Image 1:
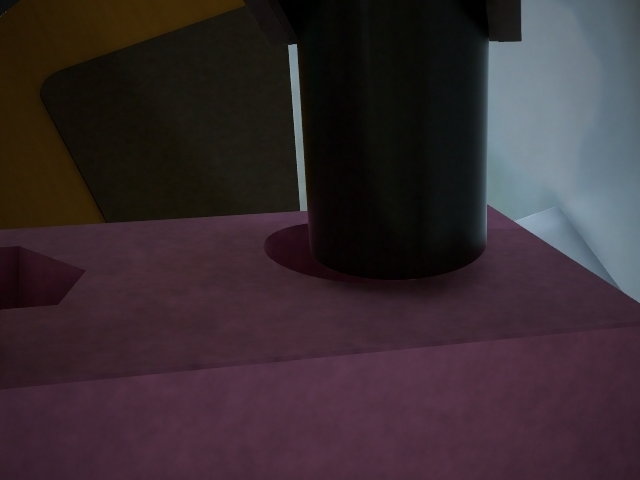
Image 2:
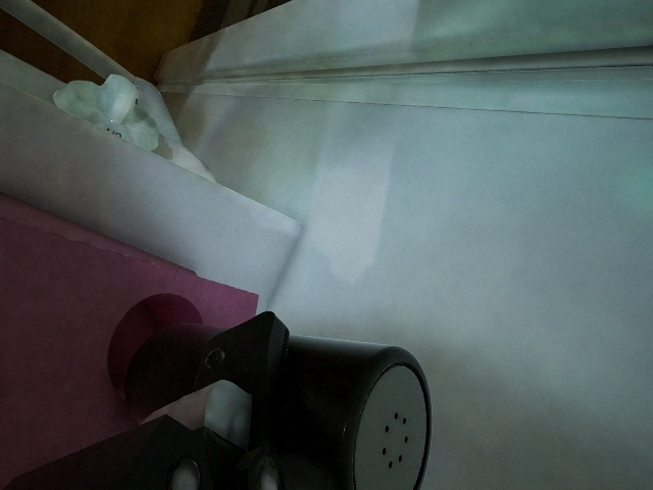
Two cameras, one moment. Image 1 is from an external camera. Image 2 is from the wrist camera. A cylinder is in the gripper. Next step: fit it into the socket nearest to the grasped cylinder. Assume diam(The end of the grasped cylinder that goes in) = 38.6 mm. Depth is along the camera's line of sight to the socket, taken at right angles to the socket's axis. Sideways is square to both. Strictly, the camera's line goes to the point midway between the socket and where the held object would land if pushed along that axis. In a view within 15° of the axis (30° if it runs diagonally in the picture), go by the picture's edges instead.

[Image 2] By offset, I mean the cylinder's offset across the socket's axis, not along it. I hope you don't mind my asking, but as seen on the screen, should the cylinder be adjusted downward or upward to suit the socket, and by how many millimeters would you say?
Upward, 8 mm
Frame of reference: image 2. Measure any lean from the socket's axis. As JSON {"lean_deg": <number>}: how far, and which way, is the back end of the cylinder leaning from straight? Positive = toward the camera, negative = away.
{"lean_deg": 7}
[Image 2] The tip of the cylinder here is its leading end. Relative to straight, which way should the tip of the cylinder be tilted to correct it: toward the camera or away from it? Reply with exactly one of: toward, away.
toward
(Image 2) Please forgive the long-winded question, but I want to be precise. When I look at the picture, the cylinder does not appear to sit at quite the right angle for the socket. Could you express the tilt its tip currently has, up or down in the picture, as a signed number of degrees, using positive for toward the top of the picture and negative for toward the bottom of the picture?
+2°
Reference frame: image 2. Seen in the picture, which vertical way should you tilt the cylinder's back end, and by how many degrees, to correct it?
Up, 2°
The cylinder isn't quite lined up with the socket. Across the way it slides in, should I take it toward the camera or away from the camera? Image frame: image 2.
toward
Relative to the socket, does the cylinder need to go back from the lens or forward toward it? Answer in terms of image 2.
Forward toward the lens, 7 mm.
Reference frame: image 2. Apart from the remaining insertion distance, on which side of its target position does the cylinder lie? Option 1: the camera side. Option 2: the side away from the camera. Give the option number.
2
